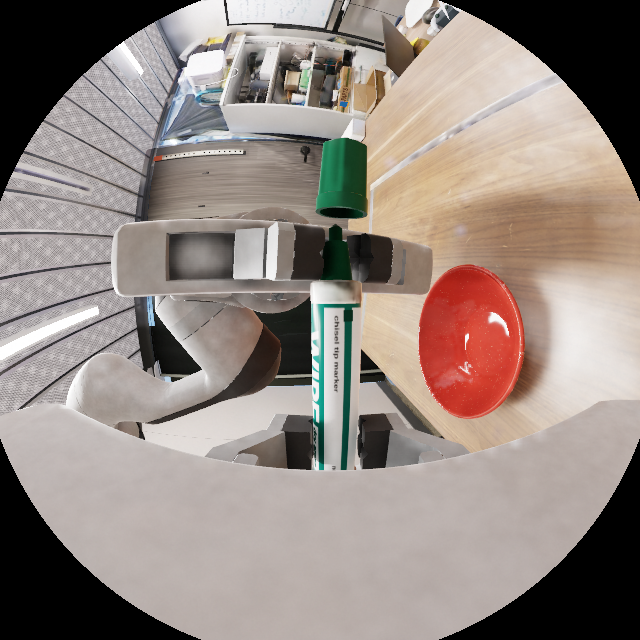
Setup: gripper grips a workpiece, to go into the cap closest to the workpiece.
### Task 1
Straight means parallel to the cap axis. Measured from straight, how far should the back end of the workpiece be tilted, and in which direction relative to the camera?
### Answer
7°, away from the camera
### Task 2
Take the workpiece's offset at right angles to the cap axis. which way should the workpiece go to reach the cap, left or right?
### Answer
right
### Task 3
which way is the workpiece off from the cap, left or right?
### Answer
left
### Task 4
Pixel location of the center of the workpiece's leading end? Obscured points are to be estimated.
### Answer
(335, 223)
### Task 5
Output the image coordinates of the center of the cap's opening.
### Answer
(341, 213)
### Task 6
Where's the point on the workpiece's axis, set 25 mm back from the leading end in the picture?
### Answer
(336, 296)
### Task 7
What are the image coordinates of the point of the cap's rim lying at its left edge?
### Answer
(319, 212)
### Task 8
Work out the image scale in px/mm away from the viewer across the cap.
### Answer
0.7
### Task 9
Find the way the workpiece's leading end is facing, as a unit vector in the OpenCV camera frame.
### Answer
[-0.01, -1.00, -0.09]
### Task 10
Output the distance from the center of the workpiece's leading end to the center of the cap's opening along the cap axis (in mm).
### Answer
3.8
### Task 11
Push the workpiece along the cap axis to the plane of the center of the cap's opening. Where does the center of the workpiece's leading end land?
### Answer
(336, 212)
